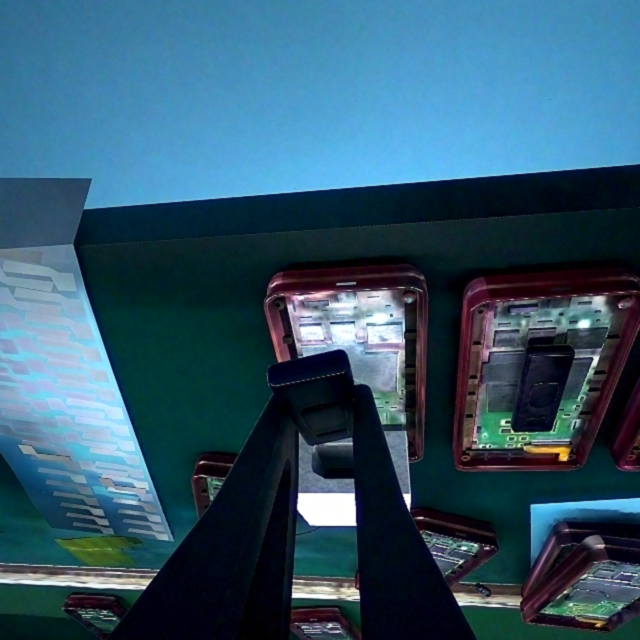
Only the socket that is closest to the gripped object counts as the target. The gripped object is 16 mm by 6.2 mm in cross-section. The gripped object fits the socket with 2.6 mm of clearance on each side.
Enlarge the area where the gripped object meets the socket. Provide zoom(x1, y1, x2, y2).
zoom(240, 310, 470, 540)
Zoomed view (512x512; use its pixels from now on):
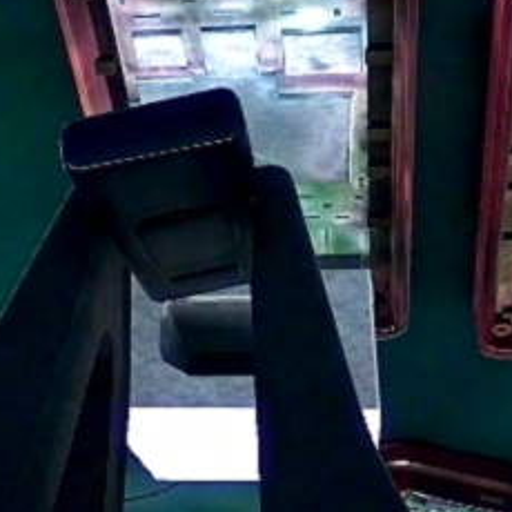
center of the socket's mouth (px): [232, 334]
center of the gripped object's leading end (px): [209, 272]
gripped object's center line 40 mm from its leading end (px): [160, 152]
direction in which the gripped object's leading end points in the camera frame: [0.14, 0.48, 0.86]
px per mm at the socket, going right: 7.1
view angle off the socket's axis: 18°
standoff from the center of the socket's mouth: 23.5 mm
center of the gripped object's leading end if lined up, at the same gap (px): [213, 274]
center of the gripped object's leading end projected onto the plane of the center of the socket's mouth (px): [229, 332]
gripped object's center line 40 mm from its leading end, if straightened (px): [155, 113]

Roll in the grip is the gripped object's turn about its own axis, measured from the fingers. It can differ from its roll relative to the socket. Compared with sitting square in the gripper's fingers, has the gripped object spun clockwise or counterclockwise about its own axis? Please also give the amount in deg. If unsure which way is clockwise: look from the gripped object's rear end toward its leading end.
counterclockwise, 11°

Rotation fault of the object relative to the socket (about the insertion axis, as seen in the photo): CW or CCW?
CCW

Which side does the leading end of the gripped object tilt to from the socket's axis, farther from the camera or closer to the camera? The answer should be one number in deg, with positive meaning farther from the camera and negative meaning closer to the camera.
5

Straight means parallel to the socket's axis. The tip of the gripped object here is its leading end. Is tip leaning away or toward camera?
away

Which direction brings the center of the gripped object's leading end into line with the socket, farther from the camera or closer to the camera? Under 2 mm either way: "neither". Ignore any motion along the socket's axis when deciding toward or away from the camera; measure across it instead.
neither
